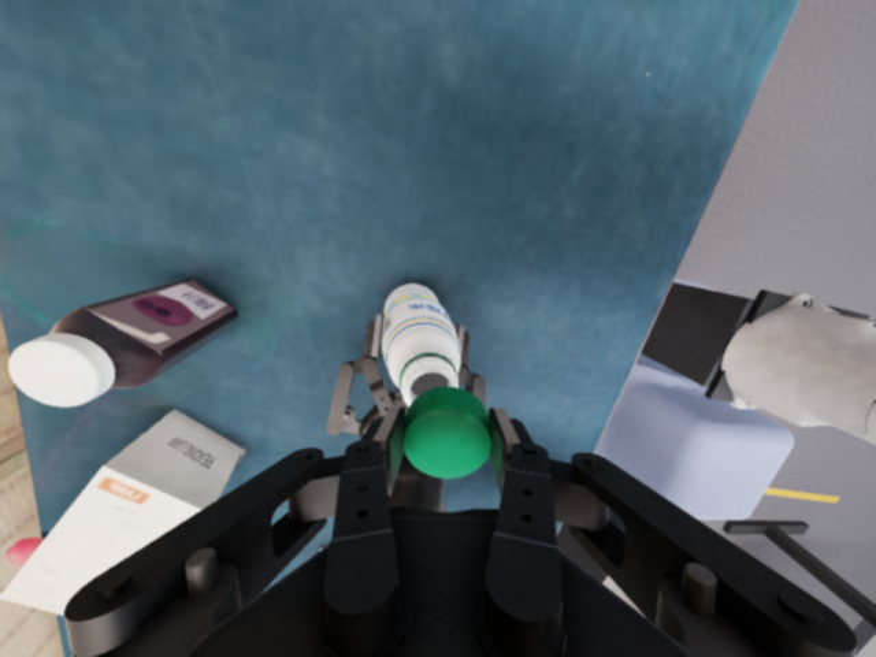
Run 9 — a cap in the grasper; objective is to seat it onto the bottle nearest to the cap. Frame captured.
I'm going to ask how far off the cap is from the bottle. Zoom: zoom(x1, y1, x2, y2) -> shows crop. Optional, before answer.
zoom(380, 330, 540, 490)
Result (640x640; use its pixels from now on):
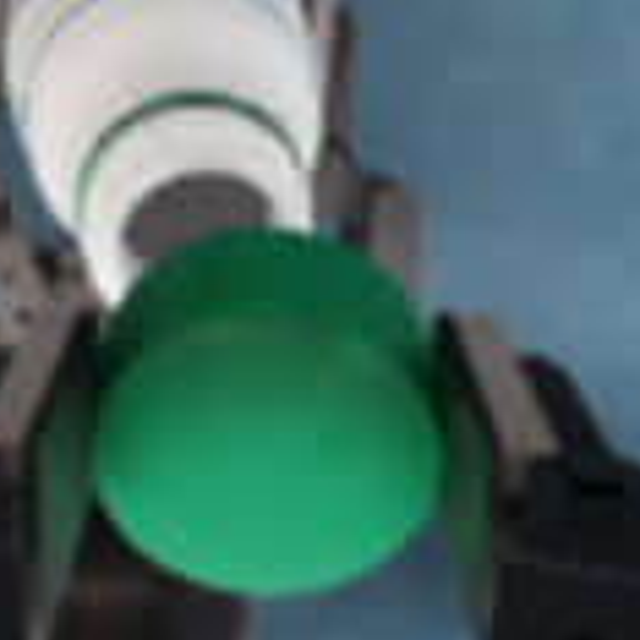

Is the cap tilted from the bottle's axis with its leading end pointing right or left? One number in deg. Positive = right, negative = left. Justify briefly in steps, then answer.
Leading end at [265, 369]
10 mm back along its center line: [265, 422]
If it were straight, that would be at [279, 420]
The difference has a component of 14.5 px left
At about 8.4 px/mm, that's 14.5 / 8.4 = 1.7 mm
Its tail end leans asin(1.7 / 10) = 10° that way, so its leading end points right
Final answer: 10

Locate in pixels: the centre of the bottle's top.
[202, 248]

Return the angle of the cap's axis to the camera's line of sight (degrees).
37°

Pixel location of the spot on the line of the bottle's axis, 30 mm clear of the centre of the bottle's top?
[230, 367]

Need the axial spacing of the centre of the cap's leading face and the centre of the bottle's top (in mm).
33.7 mm

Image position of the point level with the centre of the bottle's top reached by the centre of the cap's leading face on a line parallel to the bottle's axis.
[228, 234]
